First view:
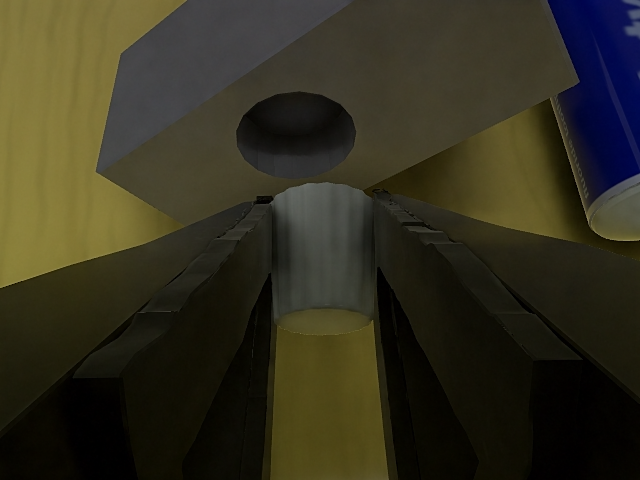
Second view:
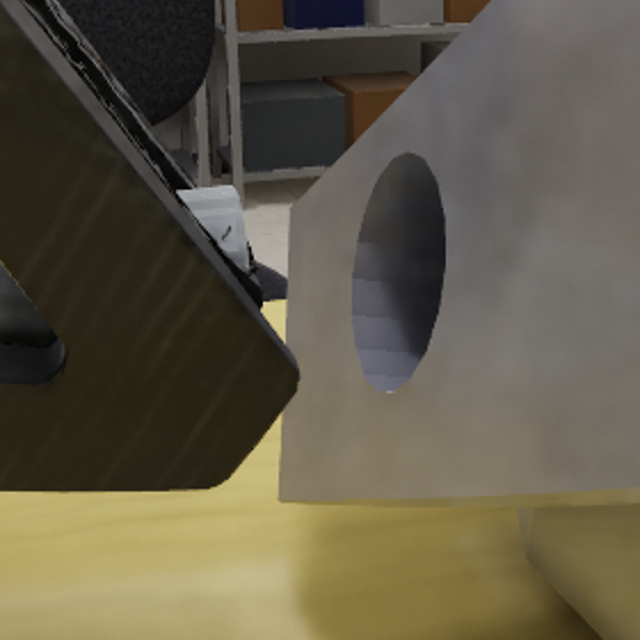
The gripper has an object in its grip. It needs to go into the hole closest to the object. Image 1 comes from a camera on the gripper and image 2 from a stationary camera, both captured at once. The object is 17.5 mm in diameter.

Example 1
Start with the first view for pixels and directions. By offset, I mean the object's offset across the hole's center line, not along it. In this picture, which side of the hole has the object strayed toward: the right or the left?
It has strayed toward the right.
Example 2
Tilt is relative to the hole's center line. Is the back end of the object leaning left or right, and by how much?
Left, 4°
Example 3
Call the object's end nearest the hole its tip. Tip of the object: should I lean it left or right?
Left.
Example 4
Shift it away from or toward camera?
Toward
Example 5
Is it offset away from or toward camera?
Away
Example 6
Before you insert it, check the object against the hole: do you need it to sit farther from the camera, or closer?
Closer
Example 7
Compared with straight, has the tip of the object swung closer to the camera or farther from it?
closer
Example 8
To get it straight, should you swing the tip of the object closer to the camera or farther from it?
farther
